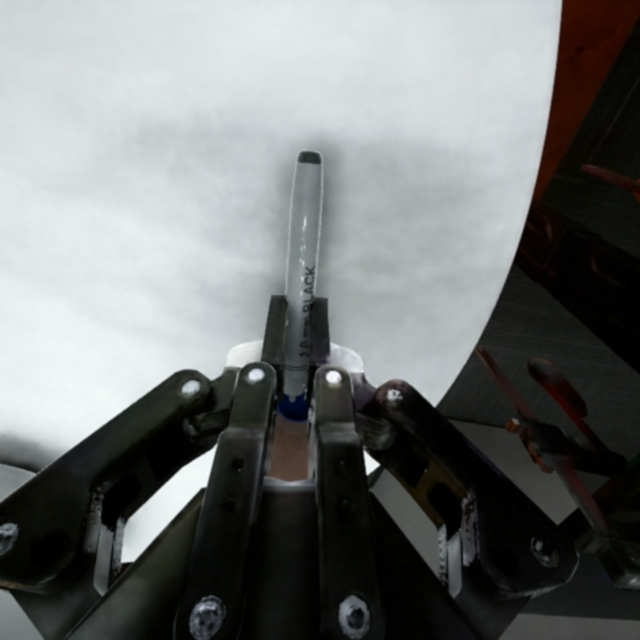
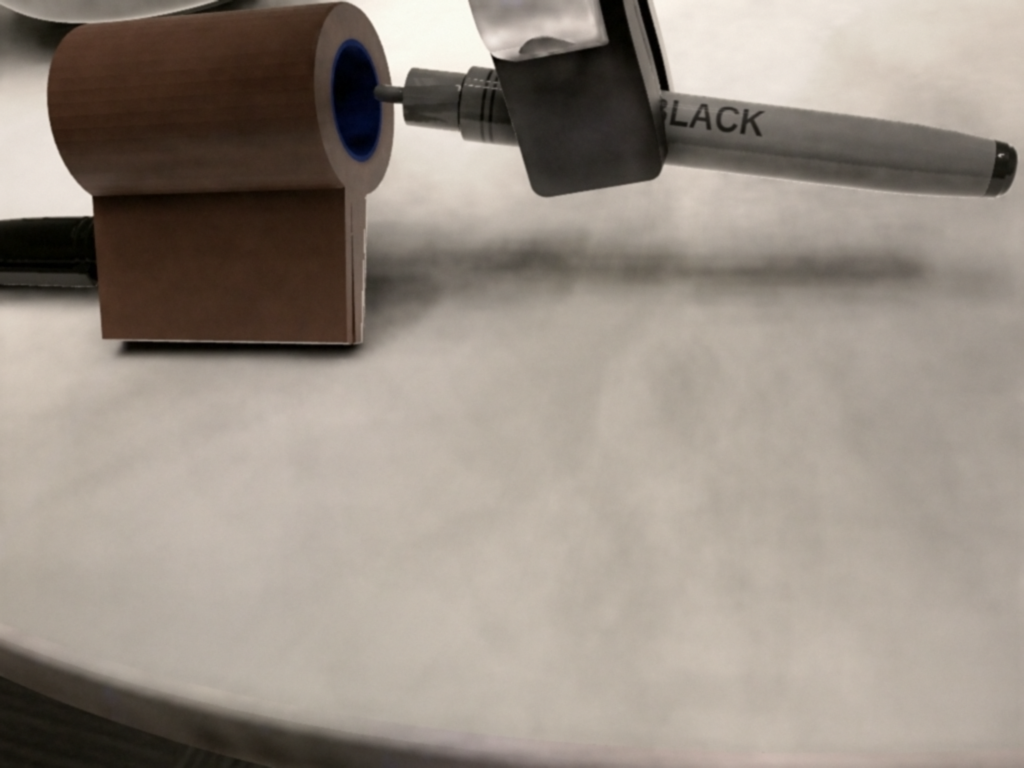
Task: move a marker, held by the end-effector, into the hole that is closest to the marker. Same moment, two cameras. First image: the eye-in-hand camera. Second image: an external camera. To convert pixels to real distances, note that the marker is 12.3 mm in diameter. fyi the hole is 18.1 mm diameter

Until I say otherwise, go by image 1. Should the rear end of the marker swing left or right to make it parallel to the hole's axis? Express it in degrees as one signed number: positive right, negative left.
1

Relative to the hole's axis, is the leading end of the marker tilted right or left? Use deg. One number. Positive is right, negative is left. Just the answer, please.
1

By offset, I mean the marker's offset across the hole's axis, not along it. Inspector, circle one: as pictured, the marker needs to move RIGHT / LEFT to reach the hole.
Right

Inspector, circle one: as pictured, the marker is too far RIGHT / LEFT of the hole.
Left

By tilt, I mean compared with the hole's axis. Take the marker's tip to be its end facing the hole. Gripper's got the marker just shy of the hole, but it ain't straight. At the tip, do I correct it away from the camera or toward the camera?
Away

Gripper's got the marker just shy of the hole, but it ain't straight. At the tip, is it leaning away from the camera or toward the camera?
Toward
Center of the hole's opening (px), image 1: (298, 404)
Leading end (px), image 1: (292, 401)
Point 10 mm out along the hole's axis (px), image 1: (300, 389)
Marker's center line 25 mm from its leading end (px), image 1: (295, 353)
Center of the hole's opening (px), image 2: (357, 101)
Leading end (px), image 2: (373, 92)
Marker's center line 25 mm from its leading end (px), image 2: (517, 110)
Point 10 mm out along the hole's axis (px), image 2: (413, 98)
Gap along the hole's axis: 1.9 mm
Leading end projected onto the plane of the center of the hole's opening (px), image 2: (363, 92)
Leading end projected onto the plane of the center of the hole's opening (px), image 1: (292, 404)

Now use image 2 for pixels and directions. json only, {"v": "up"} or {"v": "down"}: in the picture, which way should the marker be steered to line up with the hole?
{"v": "down"}

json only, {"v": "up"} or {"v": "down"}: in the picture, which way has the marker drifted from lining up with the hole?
{"v": "up"}
